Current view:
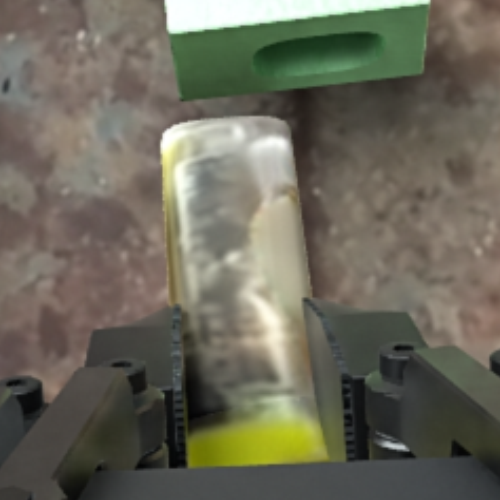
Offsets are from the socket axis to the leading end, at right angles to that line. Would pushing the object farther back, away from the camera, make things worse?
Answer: Yes
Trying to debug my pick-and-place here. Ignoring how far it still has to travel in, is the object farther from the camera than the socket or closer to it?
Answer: Farther
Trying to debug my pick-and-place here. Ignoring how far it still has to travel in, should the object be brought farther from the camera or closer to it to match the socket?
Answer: Closer
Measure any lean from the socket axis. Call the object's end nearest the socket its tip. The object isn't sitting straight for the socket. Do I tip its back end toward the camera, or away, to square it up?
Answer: Away
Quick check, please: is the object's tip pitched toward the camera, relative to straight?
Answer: No
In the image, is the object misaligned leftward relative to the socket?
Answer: Yes
